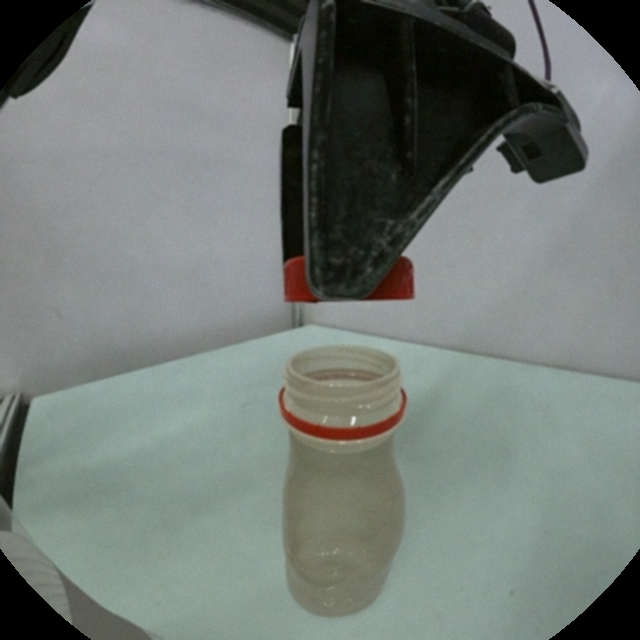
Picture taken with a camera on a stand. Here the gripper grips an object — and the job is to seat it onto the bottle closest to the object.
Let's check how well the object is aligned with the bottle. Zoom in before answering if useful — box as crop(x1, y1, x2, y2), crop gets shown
crop(270, 240, 470, 440)
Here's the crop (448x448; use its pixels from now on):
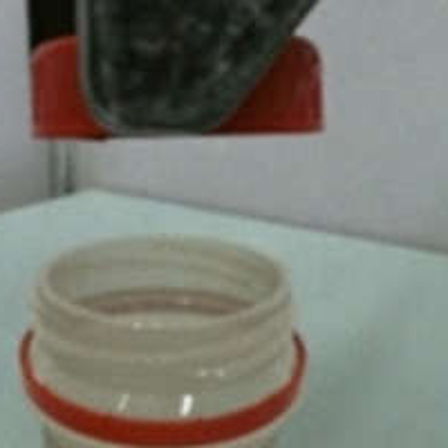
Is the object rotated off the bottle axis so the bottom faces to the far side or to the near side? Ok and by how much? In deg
Near side, 7°
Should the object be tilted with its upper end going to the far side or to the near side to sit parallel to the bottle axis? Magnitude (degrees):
Near side, 7°
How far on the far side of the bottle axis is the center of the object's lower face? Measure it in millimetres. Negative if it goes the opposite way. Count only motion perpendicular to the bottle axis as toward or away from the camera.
6.3
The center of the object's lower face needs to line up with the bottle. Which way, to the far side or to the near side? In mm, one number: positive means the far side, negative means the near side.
-6.3
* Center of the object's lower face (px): (177, 134)
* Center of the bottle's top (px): (164, 270)
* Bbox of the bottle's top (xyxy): [36, 233, 291, 325]
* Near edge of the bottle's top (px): (161, 327)
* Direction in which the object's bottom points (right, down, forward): [0.03, 1.00, 0.09]
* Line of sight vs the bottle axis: 69°
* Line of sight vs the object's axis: 89°
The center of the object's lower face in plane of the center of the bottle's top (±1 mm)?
No
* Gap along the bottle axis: 17.5 mm
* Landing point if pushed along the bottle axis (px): (176, 255)
